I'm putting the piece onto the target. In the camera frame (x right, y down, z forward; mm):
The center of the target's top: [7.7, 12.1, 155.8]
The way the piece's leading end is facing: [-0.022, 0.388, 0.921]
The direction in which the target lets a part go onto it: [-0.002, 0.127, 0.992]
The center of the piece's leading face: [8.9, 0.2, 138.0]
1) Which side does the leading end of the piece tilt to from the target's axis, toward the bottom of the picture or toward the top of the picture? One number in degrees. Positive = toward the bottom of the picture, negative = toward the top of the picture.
+16
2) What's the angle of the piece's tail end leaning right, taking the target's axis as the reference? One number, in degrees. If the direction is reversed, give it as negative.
+1
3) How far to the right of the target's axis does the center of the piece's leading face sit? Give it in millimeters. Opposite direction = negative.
+1
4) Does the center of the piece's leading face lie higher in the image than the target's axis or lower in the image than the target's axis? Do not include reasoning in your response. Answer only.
Higher
